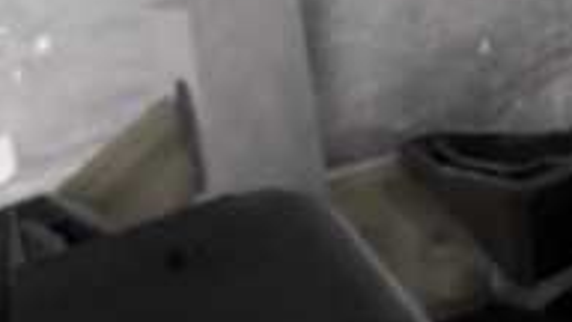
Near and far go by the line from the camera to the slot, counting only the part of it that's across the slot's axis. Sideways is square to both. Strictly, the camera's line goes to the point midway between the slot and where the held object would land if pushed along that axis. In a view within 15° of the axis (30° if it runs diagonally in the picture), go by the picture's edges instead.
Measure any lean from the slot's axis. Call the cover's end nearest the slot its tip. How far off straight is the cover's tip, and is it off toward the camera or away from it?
14°, away from the camera
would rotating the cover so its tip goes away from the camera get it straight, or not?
no
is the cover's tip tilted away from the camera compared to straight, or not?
yes
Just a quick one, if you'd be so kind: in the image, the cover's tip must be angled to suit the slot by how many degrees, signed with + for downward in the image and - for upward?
+14°
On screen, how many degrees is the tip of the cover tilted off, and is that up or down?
14°, up
